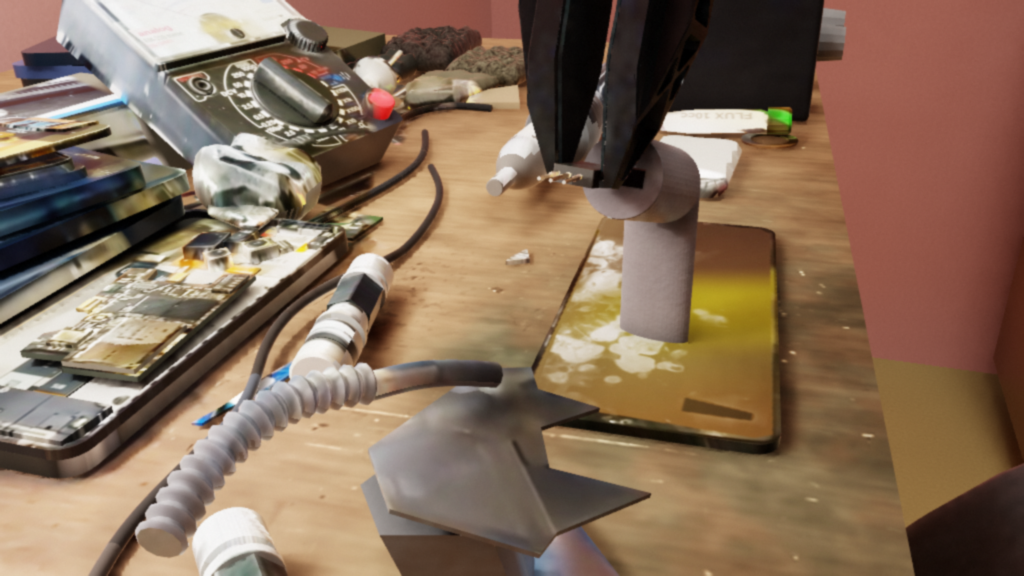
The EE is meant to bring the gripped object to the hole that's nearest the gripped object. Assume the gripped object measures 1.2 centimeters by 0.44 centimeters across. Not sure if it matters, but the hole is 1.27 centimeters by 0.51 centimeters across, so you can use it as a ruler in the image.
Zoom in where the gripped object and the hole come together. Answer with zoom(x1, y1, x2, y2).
zoom(510, 80, 670, 240)
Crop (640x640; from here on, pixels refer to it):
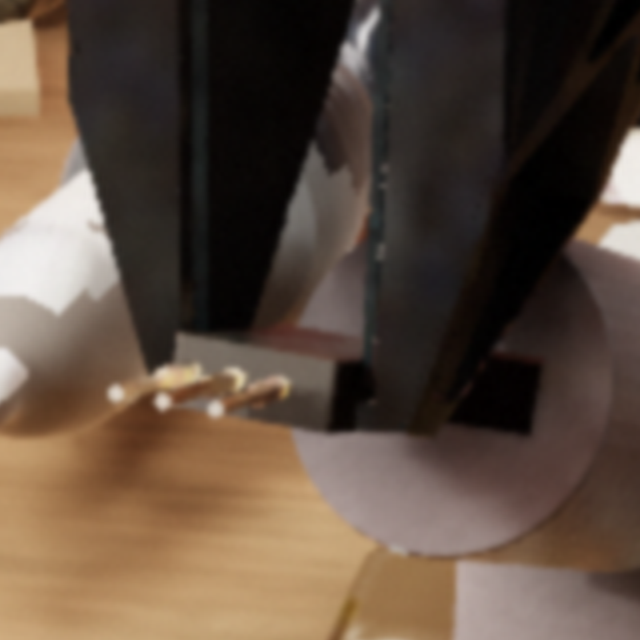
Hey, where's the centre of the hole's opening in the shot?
[445, 383]
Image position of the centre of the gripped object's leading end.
[366, 373]
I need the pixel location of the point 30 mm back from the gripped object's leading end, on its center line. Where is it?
[172, 395]
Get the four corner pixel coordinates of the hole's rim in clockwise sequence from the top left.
[363, 331], [543, 357], [530, 435], [350, 407]
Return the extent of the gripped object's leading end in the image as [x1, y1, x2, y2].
[279, 324, 456, 422]
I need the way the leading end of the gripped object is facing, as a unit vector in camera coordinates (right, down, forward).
[0.46, -0.15, 0.88]
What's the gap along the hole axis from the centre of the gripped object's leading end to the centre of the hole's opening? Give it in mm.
5.1 mm
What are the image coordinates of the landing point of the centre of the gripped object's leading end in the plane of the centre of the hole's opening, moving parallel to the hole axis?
[394, 378]
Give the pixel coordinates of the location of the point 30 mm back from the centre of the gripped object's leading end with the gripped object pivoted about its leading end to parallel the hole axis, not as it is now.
[176, 335]
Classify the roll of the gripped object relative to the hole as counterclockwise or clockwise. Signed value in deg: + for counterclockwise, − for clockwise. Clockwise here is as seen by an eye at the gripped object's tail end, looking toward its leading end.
-1.5
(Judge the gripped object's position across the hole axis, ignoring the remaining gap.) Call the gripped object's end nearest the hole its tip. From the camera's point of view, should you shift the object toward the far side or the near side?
The near side
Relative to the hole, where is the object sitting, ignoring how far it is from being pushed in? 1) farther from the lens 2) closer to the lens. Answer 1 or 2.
1
